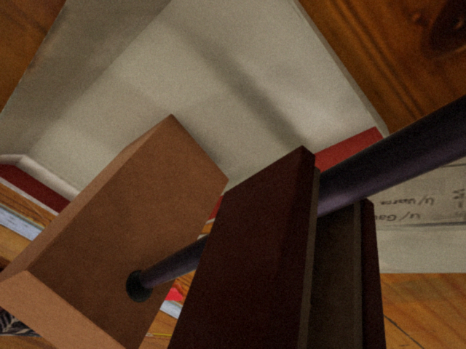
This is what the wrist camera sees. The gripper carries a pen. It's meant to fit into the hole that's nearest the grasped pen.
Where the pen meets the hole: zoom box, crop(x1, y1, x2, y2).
crop(120, 229, 240, 349)
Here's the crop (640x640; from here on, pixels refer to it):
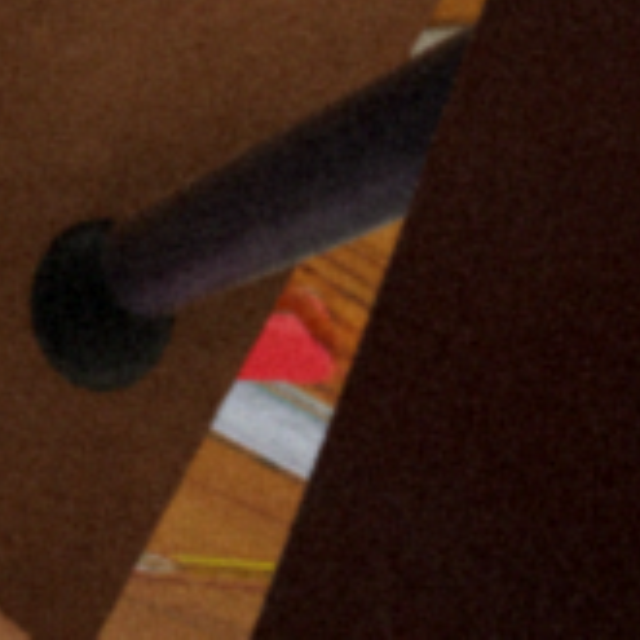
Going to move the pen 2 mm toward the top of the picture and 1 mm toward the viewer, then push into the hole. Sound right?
No. That move goes the wrong way. Tilt the pen's tail end 4 deg toward the bottom of the picture and 7 deg away from the viewer, pivoting on its leading end. Move the pen 2 mm toward the bottom of the picture and 1 mm toward the viewer. Then push it straight in.
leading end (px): (142, 266)
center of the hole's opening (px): (104, 303)
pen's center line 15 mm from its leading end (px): (263, 207)
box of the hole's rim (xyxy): [41, 230, 165, 378]
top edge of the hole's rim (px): (89, 231)
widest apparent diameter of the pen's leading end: 110 px
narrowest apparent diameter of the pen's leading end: 97 px
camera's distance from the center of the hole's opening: 12.7 cm
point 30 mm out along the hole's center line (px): (427, 211)
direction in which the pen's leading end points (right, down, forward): [-0.62, 0.41, 0.67]
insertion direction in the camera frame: [-0.72, 0.35, 0.60]
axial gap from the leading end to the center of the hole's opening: 3 mm
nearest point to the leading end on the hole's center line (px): (132, 295)
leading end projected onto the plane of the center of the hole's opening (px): (115, 274)
